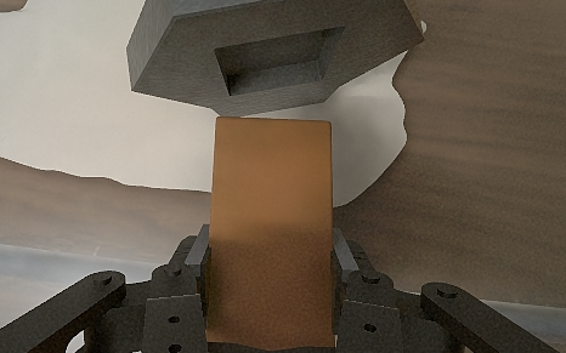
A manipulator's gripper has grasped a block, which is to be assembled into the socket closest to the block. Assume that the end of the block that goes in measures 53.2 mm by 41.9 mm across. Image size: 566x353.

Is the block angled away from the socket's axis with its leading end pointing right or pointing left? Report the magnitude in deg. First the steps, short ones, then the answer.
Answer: Leading end at (272, 138)
50 mm back along its center line: (266, 259)
If it were straight, that would be at (293, 257)
The difference has a component of 26.1 px left
At about 2.5 px/mm, that's 26.1 / 2.5 = 10.4 mm
Its rear end leans asin(10.4 / 50) = 12° that way, so its leading end points right
So: Right, 12 deg
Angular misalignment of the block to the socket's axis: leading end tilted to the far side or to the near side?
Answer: Far side
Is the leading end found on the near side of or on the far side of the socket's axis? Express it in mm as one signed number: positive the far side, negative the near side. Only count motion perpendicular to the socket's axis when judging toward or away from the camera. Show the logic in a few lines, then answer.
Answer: Leading end at (272, 138), socket at (277, 67)
Gap along the axis ≈ 25.2 mm
Pushed straight in, it lands at (262, 81)
Its miss has a component of 11.1 px to the far side
Scale that way ≈ 0.8 px/mm
Offset = 11.1 / 0.8 = 13.9 mm
So: 13.9
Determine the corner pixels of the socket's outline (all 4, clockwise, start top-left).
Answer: (213, 48), (345, 25), (322, 80), (229, 96)
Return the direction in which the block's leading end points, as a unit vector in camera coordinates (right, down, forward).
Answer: [0.06, -0.97, 0.24]
